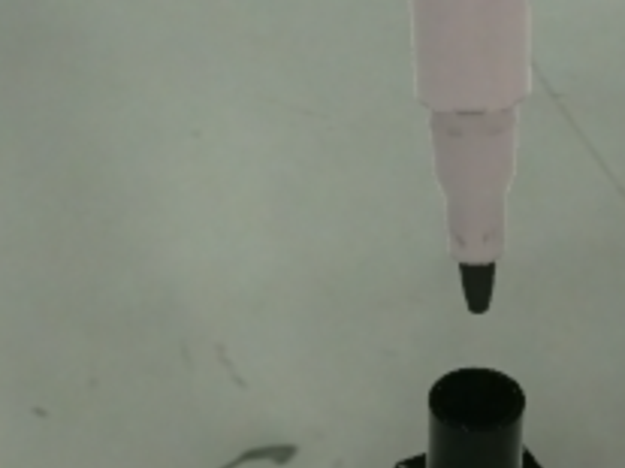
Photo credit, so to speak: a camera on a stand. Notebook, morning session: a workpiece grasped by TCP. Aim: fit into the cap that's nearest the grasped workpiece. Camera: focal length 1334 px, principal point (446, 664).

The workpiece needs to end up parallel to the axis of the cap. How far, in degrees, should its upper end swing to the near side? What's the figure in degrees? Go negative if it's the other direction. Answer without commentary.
13

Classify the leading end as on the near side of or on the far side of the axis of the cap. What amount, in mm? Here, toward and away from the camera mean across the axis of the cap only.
0.0 mm

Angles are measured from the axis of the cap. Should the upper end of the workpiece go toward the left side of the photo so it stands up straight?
No

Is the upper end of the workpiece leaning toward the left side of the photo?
Yes
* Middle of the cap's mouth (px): (476, 398)
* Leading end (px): (478, 311)
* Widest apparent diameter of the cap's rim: 79 px
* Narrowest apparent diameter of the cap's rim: 53 px
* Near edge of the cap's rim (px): (475, 425)
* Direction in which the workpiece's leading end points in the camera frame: [0.04, 0.77, 0.63]
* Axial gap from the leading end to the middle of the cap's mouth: 9.9 mm
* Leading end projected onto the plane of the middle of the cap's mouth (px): (474, 398)
